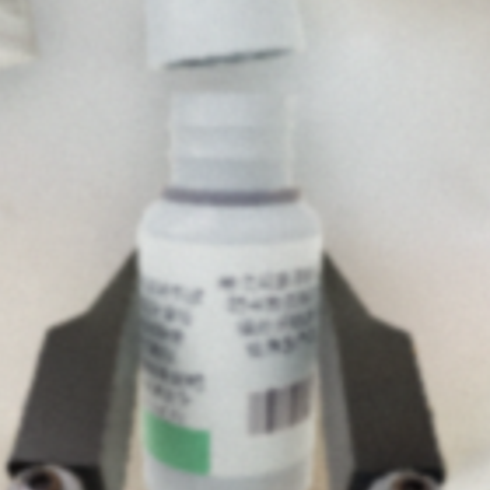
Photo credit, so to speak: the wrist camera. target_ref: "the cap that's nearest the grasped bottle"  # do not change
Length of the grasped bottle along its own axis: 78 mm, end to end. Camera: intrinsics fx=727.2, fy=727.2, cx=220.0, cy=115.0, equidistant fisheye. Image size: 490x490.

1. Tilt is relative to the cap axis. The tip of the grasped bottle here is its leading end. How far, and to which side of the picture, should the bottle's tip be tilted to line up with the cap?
7° to the left
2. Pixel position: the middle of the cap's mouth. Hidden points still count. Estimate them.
(227, 59)
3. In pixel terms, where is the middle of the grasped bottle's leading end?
(231, 94)
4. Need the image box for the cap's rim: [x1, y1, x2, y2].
[157, 49, 297, 68]
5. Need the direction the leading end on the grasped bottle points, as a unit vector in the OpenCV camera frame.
[0.01, -1.00, 0.00]
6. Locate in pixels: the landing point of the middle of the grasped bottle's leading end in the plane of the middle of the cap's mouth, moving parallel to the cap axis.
(227, 59)
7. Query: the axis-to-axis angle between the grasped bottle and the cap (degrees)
7 degrees
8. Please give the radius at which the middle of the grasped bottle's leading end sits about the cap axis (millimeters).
0.9 mm
